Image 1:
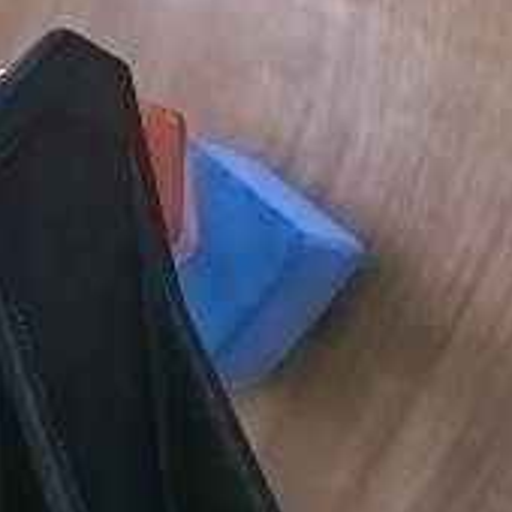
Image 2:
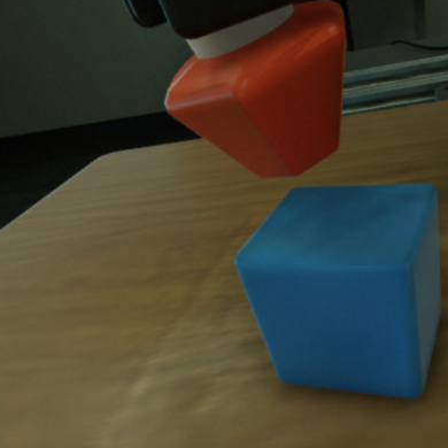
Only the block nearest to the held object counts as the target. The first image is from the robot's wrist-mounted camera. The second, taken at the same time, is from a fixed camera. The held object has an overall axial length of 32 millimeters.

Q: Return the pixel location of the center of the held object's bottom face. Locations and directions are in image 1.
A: x=154, y=229
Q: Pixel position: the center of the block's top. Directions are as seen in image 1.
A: x=176, y=260
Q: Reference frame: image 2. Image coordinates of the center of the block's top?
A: x=338, y=216
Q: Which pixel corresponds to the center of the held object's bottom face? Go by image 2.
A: x=300, y=153
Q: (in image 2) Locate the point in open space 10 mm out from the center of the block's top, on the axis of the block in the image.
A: x=327, y=159
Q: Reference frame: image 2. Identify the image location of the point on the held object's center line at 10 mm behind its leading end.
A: x=271, y=91
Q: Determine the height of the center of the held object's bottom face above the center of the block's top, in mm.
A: 11.1
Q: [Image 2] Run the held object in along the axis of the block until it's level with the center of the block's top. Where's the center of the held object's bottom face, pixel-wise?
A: x=314, y=217
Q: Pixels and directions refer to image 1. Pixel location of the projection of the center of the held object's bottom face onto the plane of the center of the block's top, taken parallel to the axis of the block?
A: x=193, y=236
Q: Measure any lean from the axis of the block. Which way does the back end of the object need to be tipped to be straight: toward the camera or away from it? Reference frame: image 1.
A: The back end needs to be tipped toward the camera.
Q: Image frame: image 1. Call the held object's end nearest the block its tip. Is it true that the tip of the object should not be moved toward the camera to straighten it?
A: Yes
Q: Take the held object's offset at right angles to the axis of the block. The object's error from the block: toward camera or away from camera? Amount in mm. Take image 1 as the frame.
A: Toward camera, 2.2 mm.
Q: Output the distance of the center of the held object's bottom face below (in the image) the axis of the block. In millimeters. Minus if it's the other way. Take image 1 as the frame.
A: -3.9
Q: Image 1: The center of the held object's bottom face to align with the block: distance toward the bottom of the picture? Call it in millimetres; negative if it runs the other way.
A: +3.9
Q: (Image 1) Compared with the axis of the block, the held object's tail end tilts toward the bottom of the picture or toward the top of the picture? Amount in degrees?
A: 12 deg up
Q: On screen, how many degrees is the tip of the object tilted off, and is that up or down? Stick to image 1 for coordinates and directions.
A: 12°, down
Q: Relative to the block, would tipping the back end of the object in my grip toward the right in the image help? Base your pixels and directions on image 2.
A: Yes
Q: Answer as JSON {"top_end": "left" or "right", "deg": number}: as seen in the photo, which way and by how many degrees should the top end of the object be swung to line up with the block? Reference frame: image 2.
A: {"top_end": "right", "deg": 11}
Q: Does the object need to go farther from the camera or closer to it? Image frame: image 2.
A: Closer to the camera, by 1.7 mm.
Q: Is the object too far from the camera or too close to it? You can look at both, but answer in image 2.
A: Too far from the camera, by 1.7 mm.
